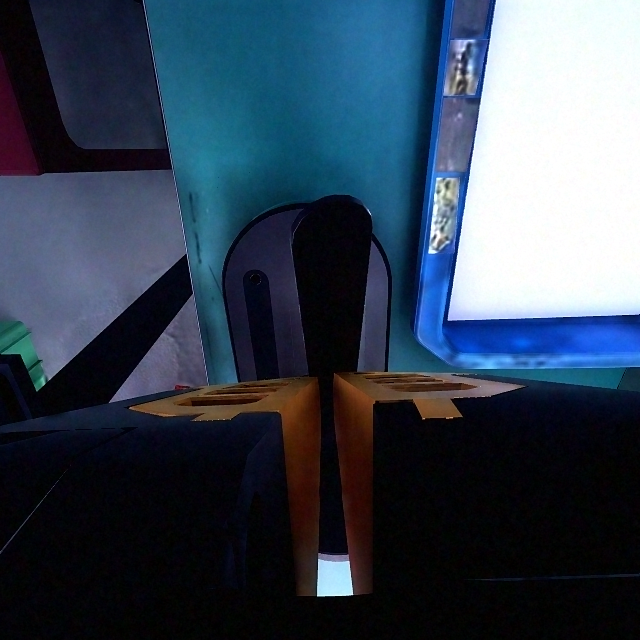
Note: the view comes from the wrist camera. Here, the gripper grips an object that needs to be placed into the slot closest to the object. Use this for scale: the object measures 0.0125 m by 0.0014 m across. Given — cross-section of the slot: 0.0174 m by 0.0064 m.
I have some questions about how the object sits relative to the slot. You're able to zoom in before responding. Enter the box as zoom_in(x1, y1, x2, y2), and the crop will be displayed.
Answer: zoom_in(260, 390, 390, 520)
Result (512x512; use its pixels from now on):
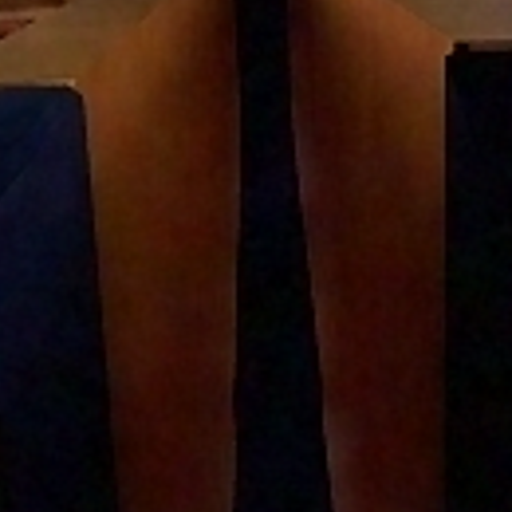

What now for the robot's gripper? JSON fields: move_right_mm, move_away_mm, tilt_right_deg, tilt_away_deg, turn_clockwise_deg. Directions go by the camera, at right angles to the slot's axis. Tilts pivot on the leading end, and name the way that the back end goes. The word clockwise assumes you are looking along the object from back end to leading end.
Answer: {"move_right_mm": 0.5, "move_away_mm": -4.9, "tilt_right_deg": 0, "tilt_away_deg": 5, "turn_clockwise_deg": 14}

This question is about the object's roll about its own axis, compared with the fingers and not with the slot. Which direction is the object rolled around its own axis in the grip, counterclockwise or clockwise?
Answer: Counterclockwise
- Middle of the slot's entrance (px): [297, 292]
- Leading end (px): [291, 207]
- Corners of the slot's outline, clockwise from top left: [213, 264], [379, 258], [384, 321], [214, 327]
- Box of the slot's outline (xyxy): [213, 258, 384, 327]
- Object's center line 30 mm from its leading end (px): [290, 105]
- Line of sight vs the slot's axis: 17°
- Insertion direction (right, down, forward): [0.04, 0.62, 0.78]
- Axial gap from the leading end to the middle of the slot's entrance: 11 mm
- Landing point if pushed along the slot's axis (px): [292, 245]
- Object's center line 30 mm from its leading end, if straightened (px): [288, 76]
